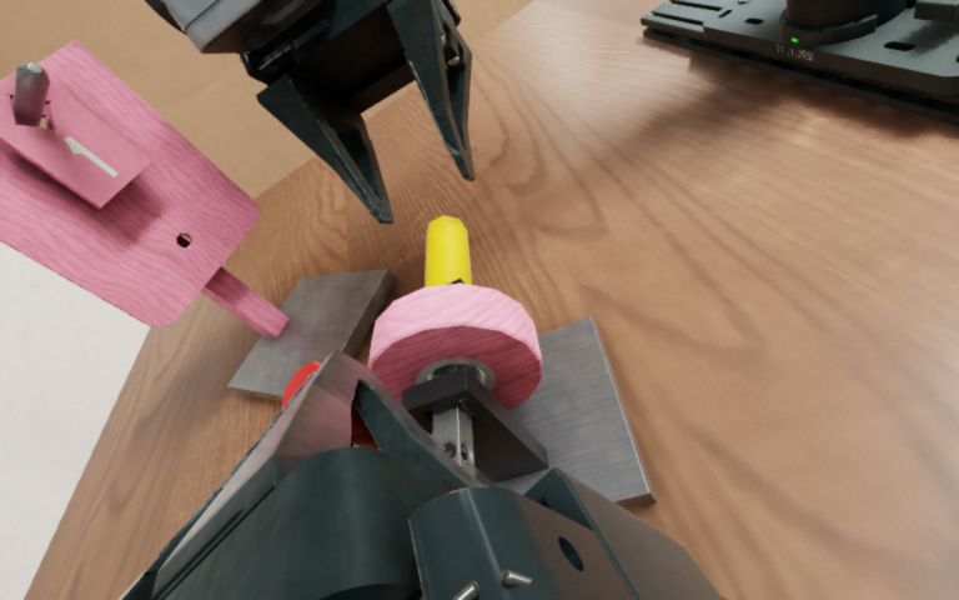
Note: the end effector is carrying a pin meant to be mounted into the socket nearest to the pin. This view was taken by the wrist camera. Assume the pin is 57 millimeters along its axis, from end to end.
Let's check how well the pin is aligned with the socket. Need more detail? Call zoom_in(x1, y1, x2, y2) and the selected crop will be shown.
zoom_in(380, 400, 510, 530)
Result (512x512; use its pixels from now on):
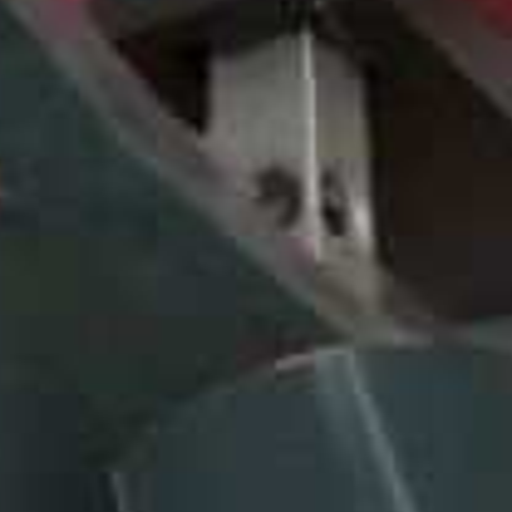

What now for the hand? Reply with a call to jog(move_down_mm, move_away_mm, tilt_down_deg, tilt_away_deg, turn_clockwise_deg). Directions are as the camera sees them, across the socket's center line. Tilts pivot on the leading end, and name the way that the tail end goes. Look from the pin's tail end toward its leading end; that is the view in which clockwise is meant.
jog(0.1, 0.7, -8, -5, 0)

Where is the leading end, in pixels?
(250, 195)

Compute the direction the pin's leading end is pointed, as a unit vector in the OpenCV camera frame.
[0.60, 0.50, 0.63]

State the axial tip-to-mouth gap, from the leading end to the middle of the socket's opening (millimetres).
2.7 mm

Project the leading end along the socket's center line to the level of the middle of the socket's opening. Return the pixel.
(266, 207)
